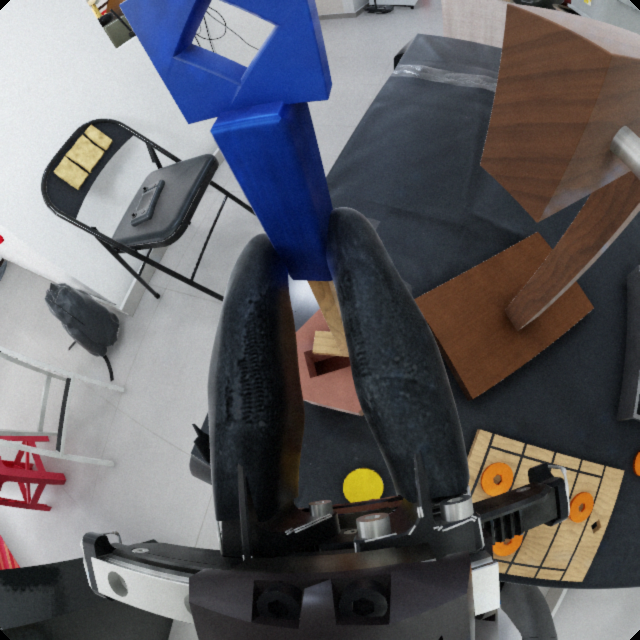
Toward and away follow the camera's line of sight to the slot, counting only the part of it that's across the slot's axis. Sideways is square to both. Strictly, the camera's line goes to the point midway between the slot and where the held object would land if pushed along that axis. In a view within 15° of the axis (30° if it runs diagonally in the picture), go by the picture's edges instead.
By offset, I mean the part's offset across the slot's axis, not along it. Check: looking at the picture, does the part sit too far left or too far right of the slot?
Too far right
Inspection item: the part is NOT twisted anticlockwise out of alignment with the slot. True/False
True
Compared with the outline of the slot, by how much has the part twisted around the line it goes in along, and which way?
Clockwise, 22°.
